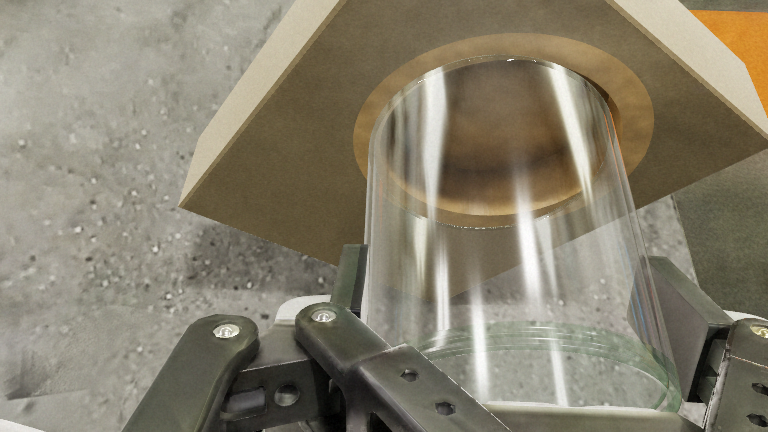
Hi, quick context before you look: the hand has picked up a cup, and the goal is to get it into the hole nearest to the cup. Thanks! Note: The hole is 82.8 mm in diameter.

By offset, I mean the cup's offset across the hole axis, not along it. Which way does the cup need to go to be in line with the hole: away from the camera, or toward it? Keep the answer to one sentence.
It needs to go away from the camera.
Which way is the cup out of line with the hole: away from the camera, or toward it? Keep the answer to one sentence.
It is out of line toward the camera.
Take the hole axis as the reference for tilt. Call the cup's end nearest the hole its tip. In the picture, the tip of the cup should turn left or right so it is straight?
right
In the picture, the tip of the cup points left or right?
left
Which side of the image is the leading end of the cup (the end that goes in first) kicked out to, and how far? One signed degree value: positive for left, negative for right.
2°
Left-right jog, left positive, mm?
-3 mm
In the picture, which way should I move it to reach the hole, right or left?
right
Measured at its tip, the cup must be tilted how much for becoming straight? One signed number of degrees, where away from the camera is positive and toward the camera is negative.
-6°
